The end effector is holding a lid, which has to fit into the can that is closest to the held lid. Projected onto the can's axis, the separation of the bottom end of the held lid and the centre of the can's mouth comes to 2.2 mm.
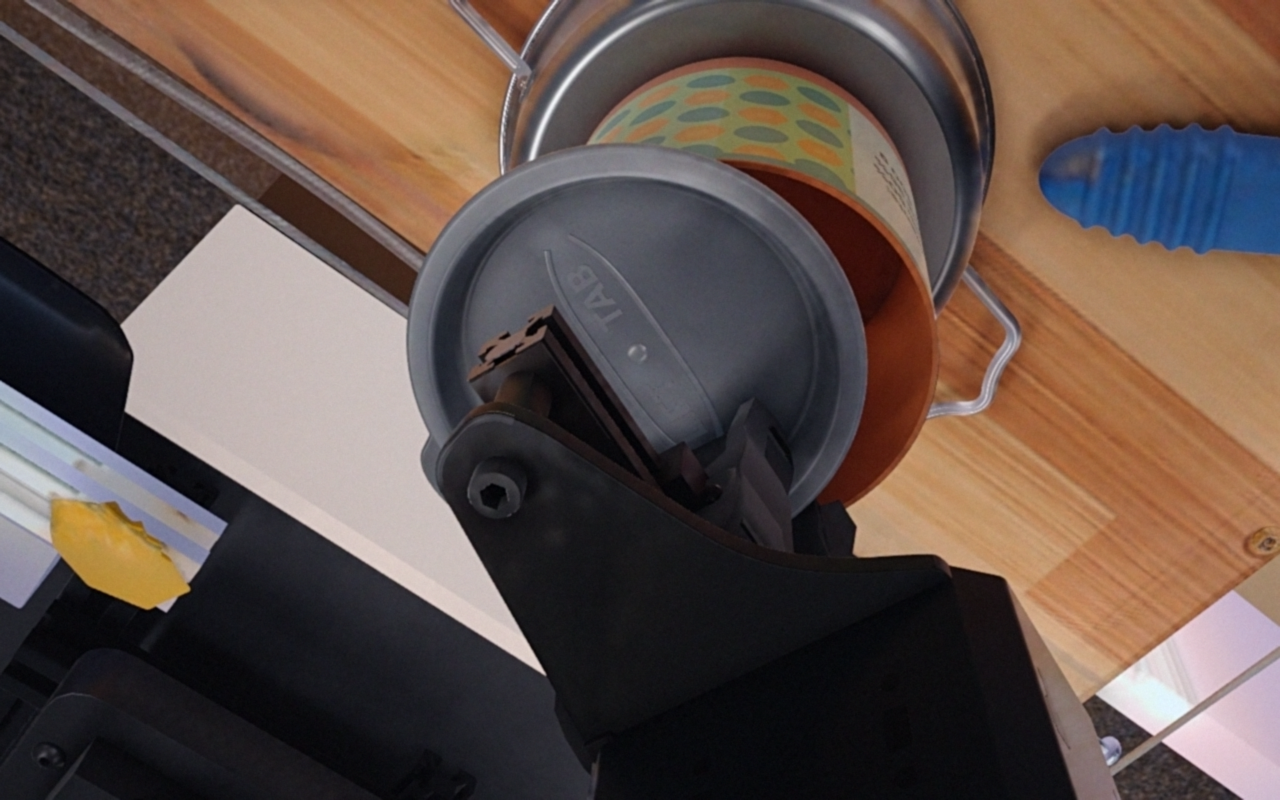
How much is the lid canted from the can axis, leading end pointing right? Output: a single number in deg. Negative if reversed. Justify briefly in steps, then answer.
Leading end at (638, 352)
10 mm back along its center line: (628, 383)
If it were straight, that would be at (632, 385)
The difference has a component of 3.7 px left
At about 7.19 px/mm, that's 3.7 / 7.19 = 0.5 mm
Its tail end leans asin(0.5 / 10) = 3° that way, so its leading end points right
Final answer: 3

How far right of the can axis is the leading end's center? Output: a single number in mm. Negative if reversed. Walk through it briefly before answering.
Leading end at (638, 352), can at (721, 364)
Gap along the axis ≈ 2.2 mm
Pushed straight in, it lands at (639, 345)
Its miss has a component of 83.3 px left
Scale that way ≈ 6.8 px/mm
Offset = 83.3 / 6.8 = 12.2 mm
Final answer: -12.2

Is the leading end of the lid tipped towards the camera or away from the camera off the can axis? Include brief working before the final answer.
If it were straight, the lid would be seen about 28° from end-on
It's seen about 27° from end-on
Its tail end leans 28 - 27 = 1° towards the camera, so its leading end points away from the camera
Final answer: away

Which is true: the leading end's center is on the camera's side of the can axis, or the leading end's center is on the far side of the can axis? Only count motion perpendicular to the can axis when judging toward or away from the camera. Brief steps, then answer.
Leading end at (638, 352), can at (721, 364)
Gap along the axis ≈ 2.2 mm
Pushed straight in, it lands at (639, 345)
Its miss has a component of 8.3 px towards the camera
Scale that way ≈ 6.02 px/mm
Offset = 8.3 / 6.02 = 1.4 mm
Final answer: camera's side
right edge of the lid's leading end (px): (822, 380)
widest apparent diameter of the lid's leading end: 370 px
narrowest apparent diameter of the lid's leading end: 330 px
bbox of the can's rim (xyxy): [518, 168, 929, 532]
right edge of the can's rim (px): (928, 391)
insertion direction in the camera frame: [0.09, -0.49, 0.87]
